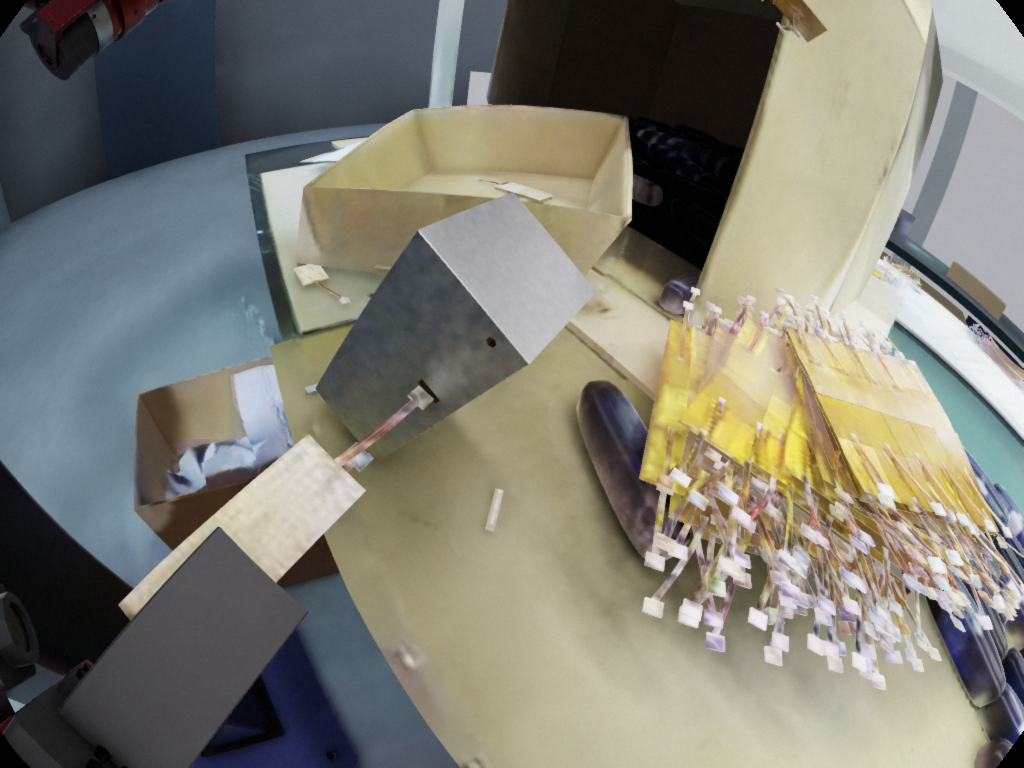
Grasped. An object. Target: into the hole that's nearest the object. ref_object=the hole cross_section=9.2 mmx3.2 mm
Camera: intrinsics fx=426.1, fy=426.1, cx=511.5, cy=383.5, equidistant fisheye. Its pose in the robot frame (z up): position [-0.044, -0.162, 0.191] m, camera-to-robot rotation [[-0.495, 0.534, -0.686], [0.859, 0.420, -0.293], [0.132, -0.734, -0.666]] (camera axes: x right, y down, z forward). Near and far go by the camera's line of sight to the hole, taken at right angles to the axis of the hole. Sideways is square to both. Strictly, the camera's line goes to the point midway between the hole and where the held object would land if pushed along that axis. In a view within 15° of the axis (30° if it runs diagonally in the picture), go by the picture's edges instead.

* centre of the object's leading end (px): x=426, y=392
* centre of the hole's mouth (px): x=428, y=391
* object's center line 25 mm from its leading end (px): x=378, y=433
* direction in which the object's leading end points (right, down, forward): [0.46, -0.48, 0.75]
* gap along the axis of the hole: 1.1 mm
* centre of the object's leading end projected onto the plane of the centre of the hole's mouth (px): x=428, y=391
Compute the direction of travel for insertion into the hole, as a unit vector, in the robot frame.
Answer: [-1.00, 0.00, 0.00]
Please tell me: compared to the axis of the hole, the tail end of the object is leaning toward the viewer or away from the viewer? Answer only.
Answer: toward
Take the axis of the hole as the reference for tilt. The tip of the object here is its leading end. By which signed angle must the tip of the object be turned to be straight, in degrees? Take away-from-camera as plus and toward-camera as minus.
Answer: -5°
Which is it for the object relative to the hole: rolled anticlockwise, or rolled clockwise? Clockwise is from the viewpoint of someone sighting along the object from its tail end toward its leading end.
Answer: anticlockwise
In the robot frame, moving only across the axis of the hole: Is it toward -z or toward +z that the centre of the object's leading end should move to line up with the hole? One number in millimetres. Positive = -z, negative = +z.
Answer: 0.0
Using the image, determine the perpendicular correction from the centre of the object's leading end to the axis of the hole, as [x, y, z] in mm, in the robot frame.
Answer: [0.0, 0.3, 0.0]
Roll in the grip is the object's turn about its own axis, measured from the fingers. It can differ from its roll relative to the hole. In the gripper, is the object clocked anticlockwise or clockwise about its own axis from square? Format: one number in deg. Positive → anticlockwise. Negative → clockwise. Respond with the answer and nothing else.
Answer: 13
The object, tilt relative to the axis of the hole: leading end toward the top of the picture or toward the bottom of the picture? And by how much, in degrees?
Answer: down, 1°
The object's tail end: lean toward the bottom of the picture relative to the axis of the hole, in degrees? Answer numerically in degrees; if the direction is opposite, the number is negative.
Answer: -1
